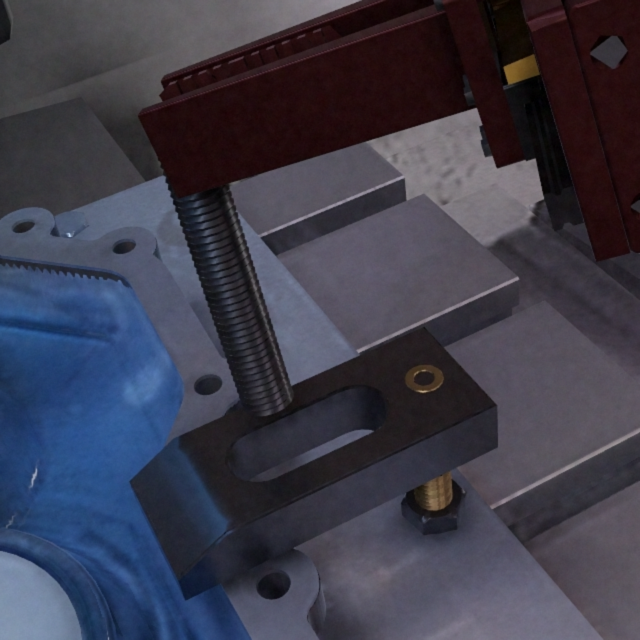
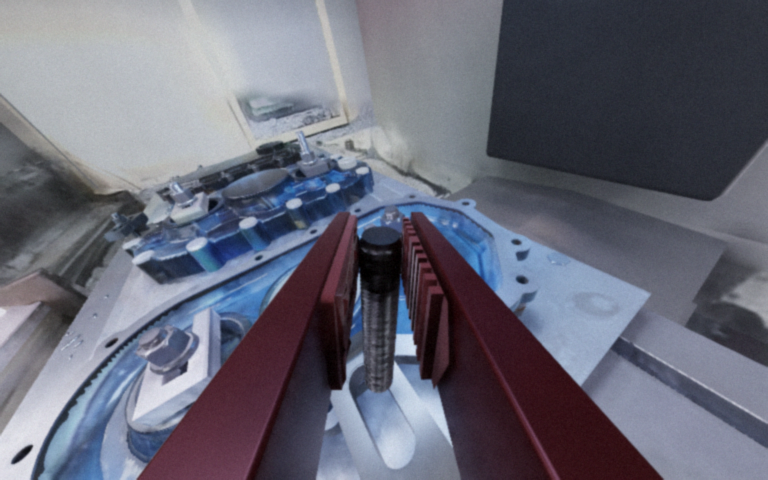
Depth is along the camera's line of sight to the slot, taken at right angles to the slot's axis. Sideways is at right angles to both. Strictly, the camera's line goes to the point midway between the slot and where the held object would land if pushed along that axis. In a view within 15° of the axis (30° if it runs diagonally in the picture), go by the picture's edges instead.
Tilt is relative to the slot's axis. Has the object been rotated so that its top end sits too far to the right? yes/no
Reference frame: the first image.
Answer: no
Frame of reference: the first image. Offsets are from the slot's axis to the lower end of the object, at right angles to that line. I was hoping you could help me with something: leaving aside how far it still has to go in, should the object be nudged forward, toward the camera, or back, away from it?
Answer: forward
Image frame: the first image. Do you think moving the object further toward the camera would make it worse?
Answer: No
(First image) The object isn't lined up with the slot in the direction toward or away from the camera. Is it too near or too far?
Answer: Too far
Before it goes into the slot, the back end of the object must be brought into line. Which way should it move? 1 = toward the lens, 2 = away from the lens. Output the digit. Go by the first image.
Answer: 1
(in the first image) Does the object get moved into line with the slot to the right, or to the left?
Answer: right
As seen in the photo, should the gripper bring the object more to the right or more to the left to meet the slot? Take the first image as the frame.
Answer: It should bring it more to the right.
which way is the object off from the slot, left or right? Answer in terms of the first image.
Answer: left
